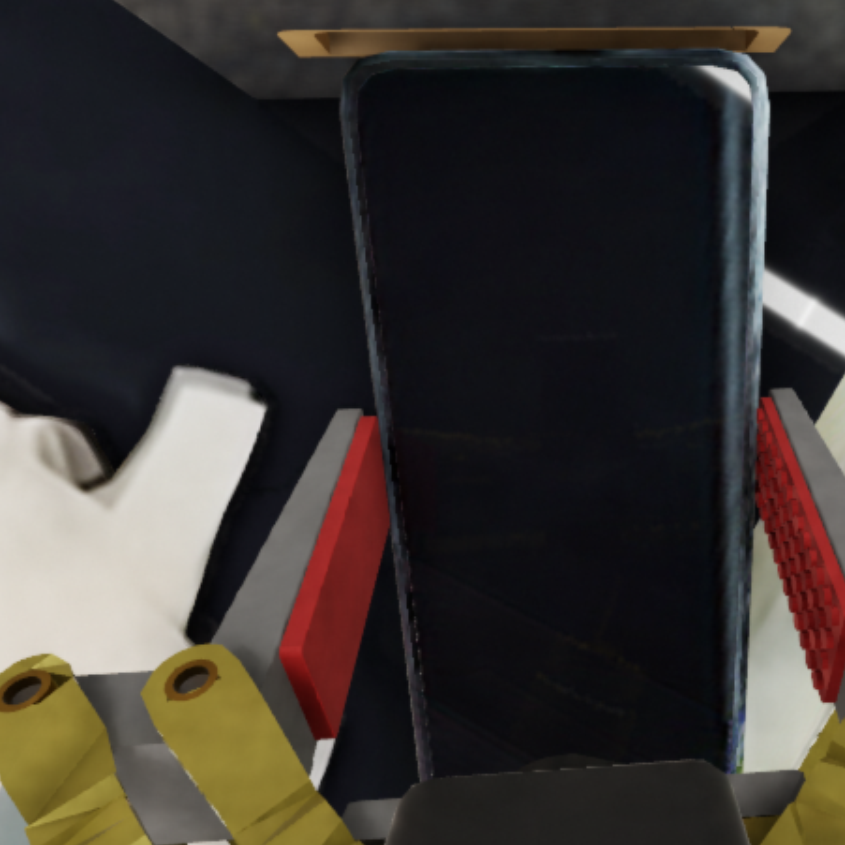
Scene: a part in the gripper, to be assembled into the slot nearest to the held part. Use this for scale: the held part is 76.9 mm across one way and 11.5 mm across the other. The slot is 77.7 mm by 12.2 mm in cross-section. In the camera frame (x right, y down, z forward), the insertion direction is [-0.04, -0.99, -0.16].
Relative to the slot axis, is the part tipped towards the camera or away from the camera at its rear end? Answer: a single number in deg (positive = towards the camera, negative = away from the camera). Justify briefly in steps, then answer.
If it were straight, the part would be seen about 73° from end-on
It's seen about 78° from end-on
Its rear end leans 78 - 73 = 5° away from the camera, so its leading end points towards the camera
Answer: -5
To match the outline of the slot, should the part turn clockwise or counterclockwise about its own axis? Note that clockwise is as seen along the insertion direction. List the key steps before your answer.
Across its leading end, its midline runs from x=361, y=56 to x=743, y=50
Matched to the slot, that would run from x=359, y=54 to x=741, y=52
So it's rolled about 2° counterclockwise
Answer: clockwise
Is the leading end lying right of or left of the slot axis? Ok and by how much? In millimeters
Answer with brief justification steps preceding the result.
Leading end at x=554, y=53, slot at x=542, y=42
Gap along the axis ≈ 1.9 mm
Pushed straight in, it lands at x=554, y=41
Its miss has a component of 11.8 px right
Scale that way ≈ 5.56 px/mm
Offset = 11.8 / 5.56 = 2.1 mm
Answer: right, 2.1 mm
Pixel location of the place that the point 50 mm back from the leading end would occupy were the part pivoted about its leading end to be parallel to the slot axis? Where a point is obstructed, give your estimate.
x=568, y=331
